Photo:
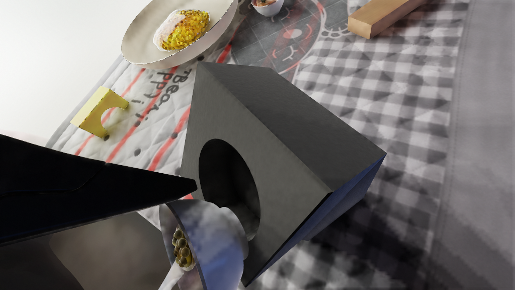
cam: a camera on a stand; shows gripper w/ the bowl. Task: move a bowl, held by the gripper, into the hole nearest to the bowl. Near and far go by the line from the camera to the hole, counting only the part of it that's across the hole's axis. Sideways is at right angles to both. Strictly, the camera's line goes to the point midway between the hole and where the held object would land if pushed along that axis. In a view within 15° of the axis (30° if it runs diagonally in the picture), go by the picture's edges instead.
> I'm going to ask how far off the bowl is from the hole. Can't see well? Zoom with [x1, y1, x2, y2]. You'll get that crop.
[80, 20, 350, 290]
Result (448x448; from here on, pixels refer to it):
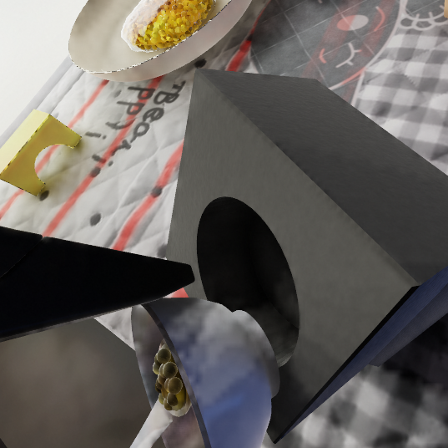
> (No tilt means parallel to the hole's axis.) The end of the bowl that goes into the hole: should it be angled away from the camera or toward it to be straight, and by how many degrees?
Away from the camera, 3°
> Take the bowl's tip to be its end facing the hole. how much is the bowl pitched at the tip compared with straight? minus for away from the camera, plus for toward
+3°
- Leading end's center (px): (252, 352)
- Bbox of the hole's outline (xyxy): [196, 197, 299, 368]
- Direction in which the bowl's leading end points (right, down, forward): [0.76, -0.21, 0.61]
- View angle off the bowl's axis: 67°
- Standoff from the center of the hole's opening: 1.7 mm
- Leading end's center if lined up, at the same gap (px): (232, 285)
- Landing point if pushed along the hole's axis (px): (258, 349)
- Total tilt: 3°
